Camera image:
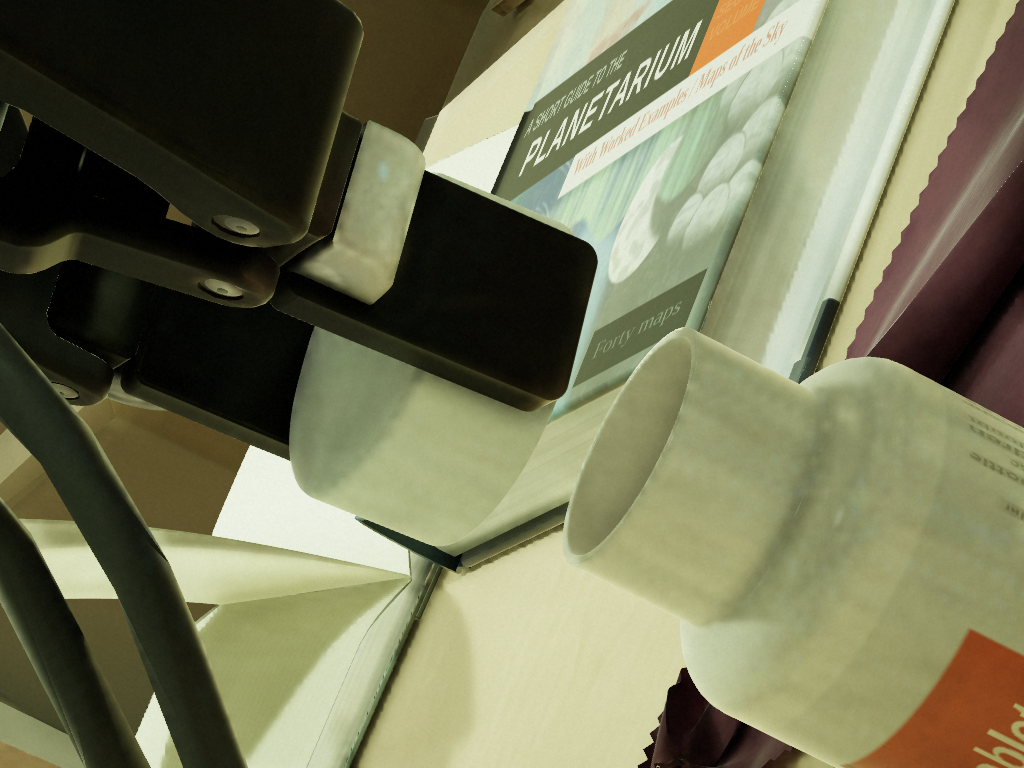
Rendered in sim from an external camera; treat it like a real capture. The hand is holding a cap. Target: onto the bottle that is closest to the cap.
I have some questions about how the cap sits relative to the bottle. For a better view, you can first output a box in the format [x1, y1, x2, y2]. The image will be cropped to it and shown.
[310, 110, 890, 690]
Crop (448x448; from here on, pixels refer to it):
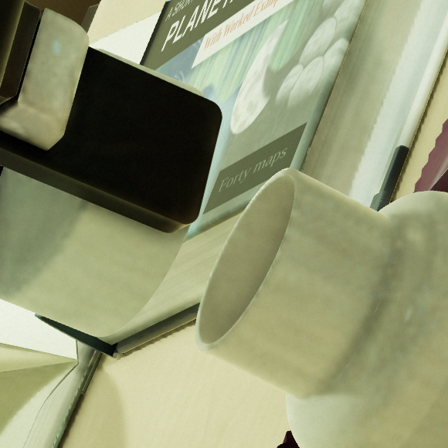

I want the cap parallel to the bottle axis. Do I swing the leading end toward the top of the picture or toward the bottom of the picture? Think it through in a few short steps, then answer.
Leading end at (143, 211)
10 mm back along its center line: (90, 189)
If it were straight, that would be at (90, 184)
The difference has a component of 4.7 px toward the bottom of the picture
At about 6.1 px/mm, that's 4.7 / 6.1 = 0.8 mm
Its rear end leans asin(0.8 / 10) = 5° that way, so its leading end points toward the top of the picture
=> Down

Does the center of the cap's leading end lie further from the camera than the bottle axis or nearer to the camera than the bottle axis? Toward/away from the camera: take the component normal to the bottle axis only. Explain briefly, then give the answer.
Leading end at (143, 211), bottle at (245, 258)
Gap along the axis ≈ 18.7 mm
Pushed straight on, it lands at (240, 260)
Its miss has a component of 3.3 px further from the camera
Scale that way ≈ 1.59 px/mm
Offset = 3.3 / 1.59 = 2.1 mm
=> Further

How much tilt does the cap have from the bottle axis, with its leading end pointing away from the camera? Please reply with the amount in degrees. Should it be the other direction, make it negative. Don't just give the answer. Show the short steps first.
If it were straight, the cap would be seen about 77° from end-on
It's seen about 69° from end-on
Its rear end leans 77 - 69 = 8° nearer to the camera, so its leading end points further from the camera
=> 8
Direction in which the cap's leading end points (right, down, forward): [0.86, 0.35, 0.36]
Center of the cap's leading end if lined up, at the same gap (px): (147, 208)
